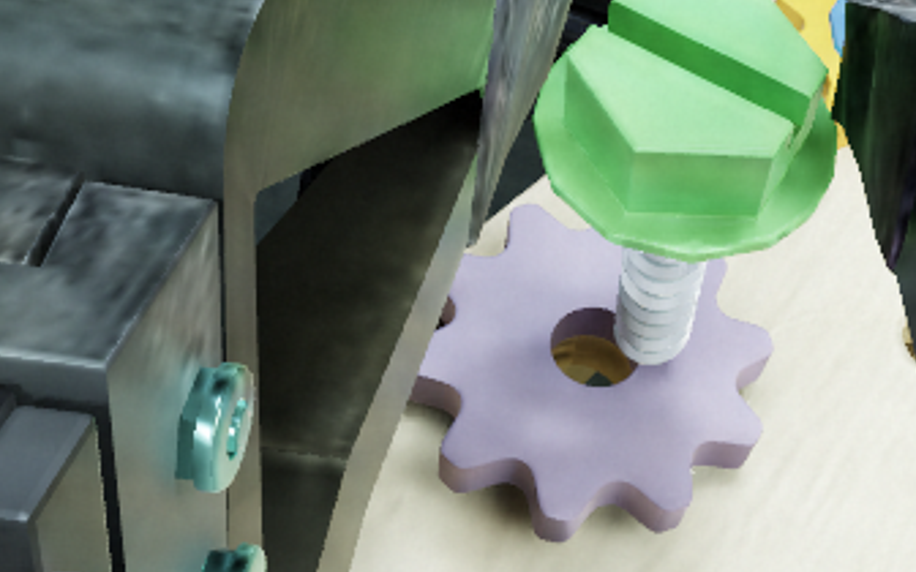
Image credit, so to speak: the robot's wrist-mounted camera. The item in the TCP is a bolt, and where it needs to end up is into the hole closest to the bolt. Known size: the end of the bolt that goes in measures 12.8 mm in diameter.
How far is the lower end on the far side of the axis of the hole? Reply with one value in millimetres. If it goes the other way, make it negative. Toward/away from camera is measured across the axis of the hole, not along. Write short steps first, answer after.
Lower end at (651, 332), hole at (596, 345)
Gap along the axis ≈ 2.9 mm
Pushed straight in, it lands at (647, 342)
Its miss has a component of 18.6 px away from the camera
Scale that way ≈ 5.85 px/mm
Offset = 18.6 / 5.85 = 3.2 mm
So: 3.2
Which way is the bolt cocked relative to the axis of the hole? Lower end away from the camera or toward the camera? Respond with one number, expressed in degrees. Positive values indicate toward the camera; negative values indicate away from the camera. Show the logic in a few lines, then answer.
Lower end at (651, 332)
50 mm back along its center line: (689, 122)
If it were straight, that would be at (733, 107)
The difference has a component of 26.3 px toward the camera
At about 6.57 px/mm, that's 26.3 / 6.57 = 4.0 mm
Its rear end leans asin(4.0 / 50) = 5° that way, so its lower end points away from the camera
So: -5
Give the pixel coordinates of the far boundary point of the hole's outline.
(609, 309)
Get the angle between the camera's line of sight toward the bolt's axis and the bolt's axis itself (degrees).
28°
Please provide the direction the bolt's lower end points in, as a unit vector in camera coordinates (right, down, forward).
[-0.13, 0.53, 0.84]
